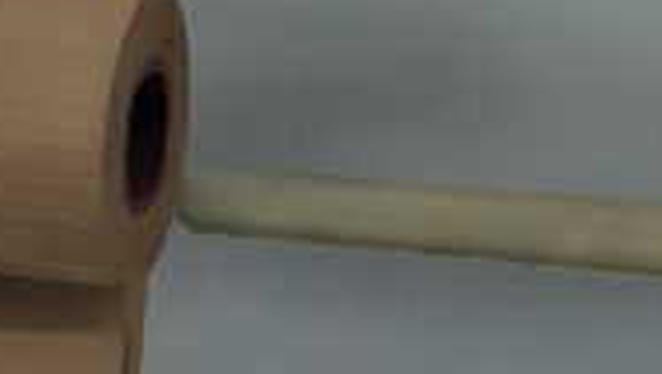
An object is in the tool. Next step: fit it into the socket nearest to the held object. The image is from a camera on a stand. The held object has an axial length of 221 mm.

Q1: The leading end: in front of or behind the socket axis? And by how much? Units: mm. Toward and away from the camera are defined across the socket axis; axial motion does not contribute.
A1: 1.3 mm behind
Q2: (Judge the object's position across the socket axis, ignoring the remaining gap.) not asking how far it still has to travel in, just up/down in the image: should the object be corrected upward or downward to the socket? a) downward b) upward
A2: b
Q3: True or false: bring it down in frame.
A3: False
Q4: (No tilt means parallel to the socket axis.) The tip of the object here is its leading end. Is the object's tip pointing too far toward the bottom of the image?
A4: Yes
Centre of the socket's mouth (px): (147, 136)
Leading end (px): (184, 198)
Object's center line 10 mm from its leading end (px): (358, 212)
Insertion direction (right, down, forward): [-0.97, -0.13, 0.20]
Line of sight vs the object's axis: 74°
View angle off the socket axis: 74°
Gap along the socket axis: 2.2 mm
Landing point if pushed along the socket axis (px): (147, 193)
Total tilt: 2°
